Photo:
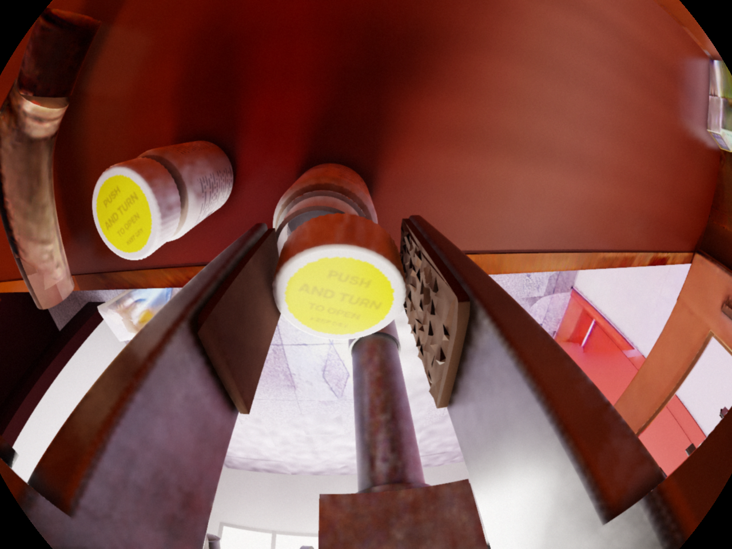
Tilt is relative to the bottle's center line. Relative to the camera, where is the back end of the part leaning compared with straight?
Away from the camera
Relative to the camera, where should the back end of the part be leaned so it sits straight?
Toward the camera
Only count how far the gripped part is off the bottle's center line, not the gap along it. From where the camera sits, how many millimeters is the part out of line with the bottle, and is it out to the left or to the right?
7 mm, to the right
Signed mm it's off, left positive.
-7 mm
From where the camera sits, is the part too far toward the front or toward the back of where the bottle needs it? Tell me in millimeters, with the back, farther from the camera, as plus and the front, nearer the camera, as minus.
+2 mm
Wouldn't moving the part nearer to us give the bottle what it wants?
Yes
